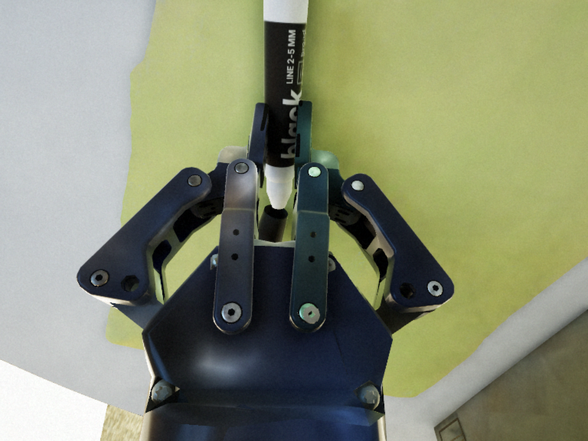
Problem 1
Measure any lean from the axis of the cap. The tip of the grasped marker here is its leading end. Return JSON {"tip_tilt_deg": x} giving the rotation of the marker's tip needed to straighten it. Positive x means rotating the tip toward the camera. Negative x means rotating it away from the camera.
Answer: {"tip_tilt_deg": 3}
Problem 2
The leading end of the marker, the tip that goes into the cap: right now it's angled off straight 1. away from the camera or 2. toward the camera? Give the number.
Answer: 1
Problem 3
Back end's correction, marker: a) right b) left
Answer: a
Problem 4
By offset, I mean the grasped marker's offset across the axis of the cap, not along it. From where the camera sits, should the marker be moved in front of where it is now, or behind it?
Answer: behind
